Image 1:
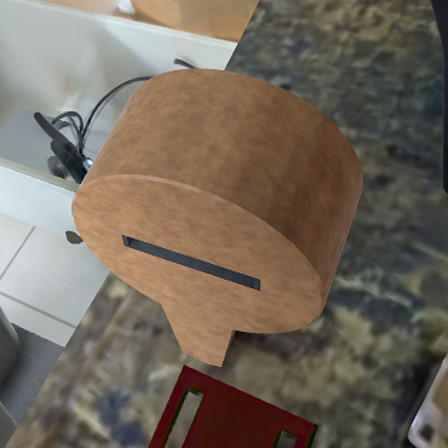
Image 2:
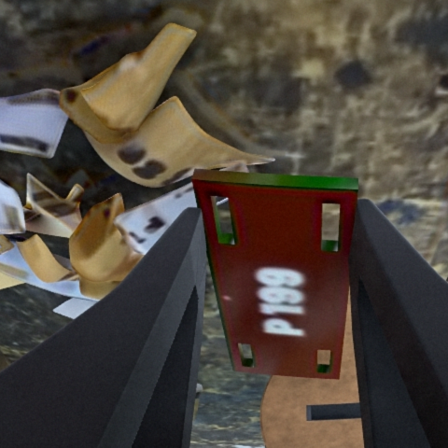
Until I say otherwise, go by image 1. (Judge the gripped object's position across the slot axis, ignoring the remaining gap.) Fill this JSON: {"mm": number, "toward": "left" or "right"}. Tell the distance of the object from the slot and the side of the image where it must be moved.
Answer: {"mm": 22.1, "toward": "left"}
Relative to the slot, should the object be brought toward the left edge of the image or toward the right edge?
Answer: It should be brought toward the left edge.
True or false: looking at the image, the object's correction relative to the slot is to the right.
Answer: False
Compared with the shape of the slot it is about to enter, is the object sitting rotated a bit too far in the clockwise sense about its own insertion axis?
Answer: Yes
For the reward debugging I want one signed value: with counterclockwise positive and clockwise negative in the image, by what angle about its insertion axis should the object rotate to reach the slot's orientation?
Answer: 6°
